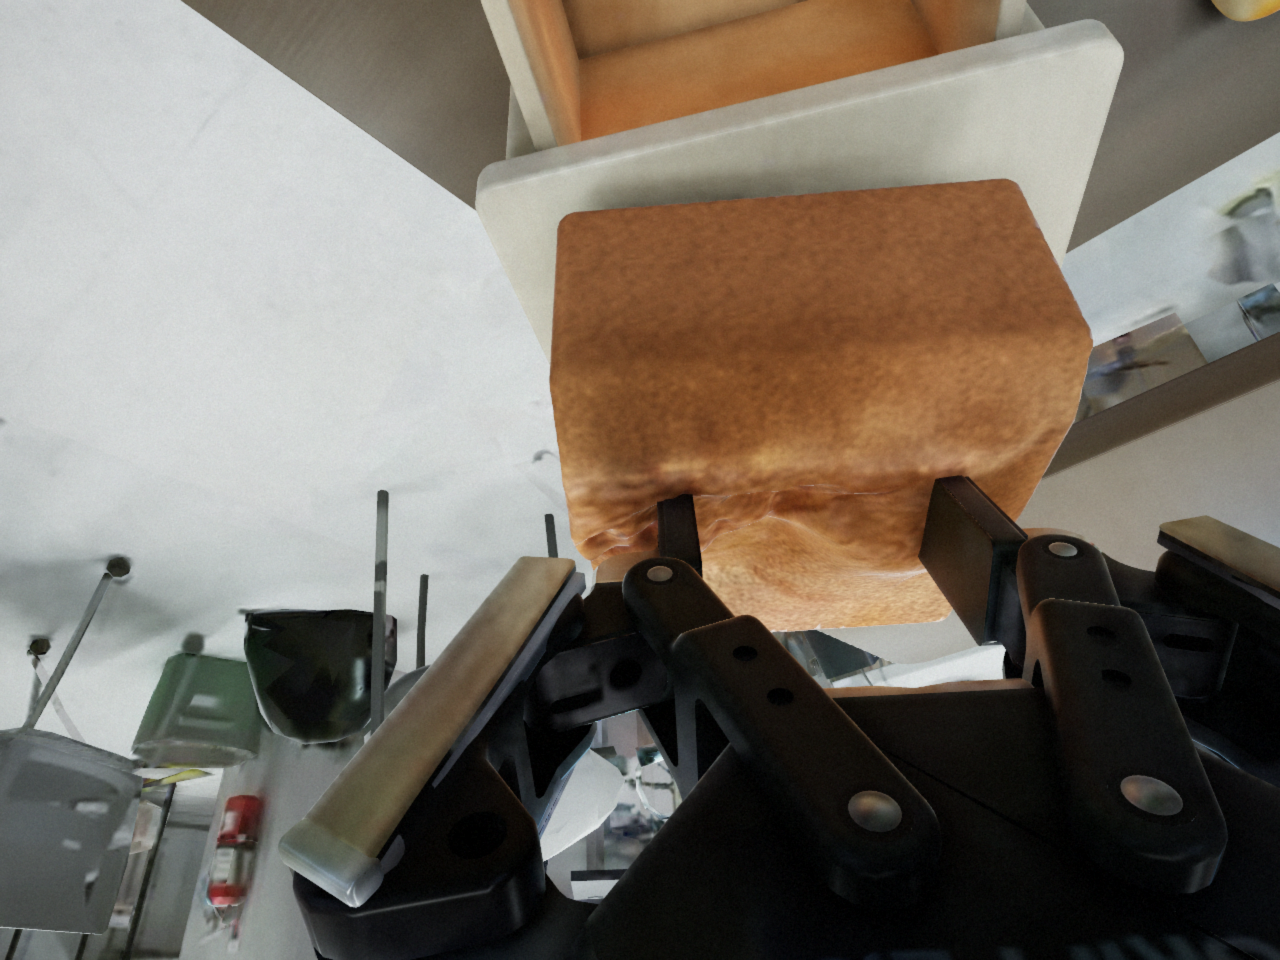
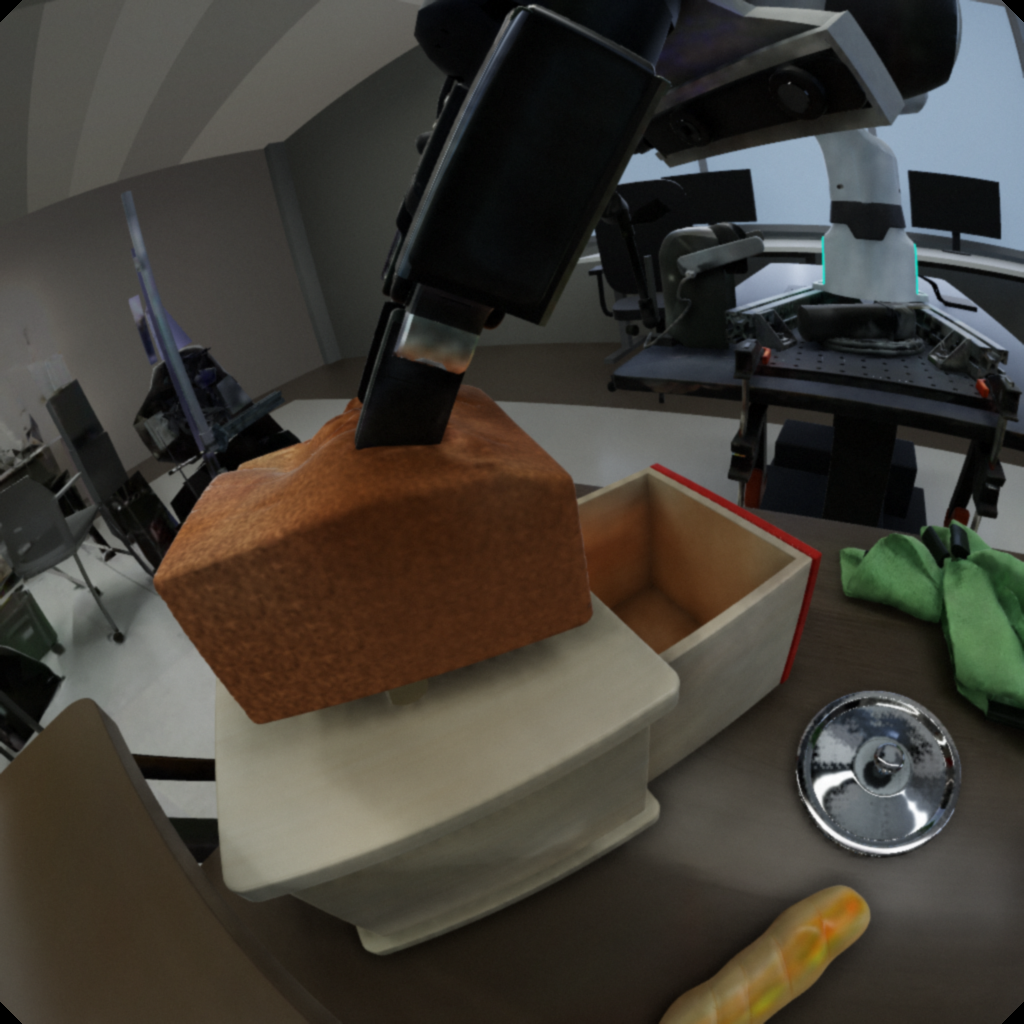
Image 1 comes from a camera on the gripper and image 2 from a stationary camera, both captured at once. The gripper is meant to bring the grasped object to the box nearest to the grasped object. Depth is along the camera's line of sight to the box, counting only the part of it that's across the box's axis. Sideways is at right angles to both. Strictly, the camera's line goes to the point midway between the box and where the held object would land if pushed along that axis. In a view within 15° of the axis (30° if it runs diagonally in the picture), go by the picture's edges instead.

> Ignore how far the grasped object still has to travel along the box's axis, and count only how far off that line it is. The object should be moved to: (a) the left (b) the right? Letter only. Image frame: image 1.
b

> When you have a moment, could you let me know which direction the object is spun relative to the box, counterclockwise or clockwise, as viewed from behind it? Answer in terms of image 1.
Clockwise

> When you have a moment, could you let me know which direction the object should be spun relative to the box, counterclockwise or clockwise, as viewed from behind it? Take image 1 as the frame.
Counterclockwise

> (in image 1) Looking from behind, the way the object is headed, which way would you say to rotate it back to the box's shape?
Counterclockwise.

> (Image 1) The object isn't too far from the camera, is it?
No, it isn't.
